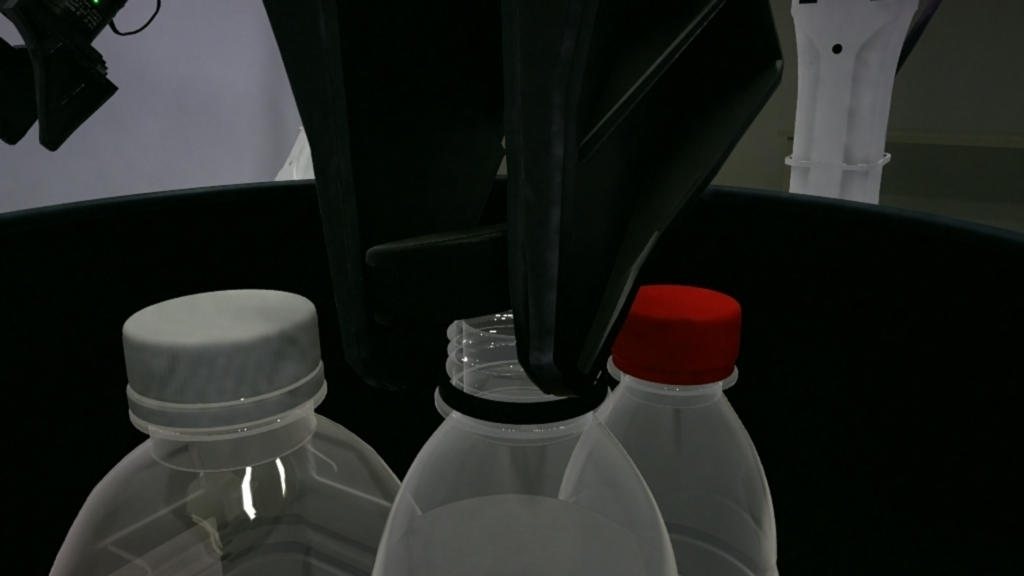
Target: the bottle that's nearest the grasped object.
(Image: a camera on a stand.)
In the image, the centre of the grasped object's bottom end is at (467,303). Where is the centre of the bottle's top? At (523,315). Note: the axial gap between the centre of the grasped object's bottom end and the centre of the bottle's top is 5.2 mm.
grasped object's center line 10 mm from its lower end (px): (457,243)
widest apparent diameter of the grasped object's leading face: 187 px
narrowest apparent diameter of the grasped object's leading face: 27 px
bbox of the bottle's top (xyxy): [455, 296, 593, 338]
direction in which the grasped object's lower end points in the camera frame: [0.15, 0.98, 0.13]
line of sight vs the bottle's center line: 72.3°
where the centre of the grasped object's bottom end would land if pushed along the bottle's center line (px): (468,333)

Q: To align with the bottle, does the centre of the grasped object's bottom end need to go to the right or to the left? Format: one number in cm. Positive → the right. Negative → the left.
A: 0.95

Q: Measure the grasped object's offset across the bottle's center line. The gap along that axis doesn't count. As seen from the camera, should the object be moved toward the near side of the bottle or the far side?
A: far

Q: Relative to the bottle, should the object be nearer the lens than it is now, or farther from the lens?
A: Farther

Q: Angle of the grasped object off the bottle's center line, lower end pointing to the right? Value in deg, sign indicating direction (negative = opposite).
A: 8.7

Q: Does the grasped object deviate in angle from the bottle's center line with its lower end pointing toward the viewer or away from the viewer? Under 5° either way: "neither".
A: toward

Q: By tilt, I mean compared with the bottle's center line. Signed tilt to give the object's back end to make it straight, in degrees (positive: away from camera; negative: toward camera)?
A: -8.1°
